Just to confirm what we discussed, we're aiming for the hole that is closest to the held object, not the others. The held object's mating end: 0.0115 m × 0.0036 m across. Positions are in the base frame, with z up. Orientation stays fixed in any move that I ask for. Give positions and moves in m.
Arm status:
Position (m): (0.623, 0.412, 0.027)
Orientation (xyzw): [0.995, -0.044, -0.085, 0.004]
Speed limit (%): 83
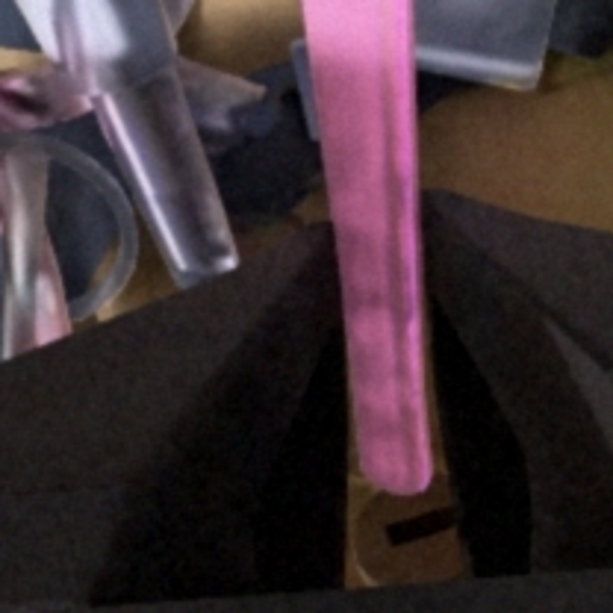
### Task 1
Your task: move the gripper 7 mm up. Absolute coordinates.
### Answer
(0.623, 0.412, 0.034)
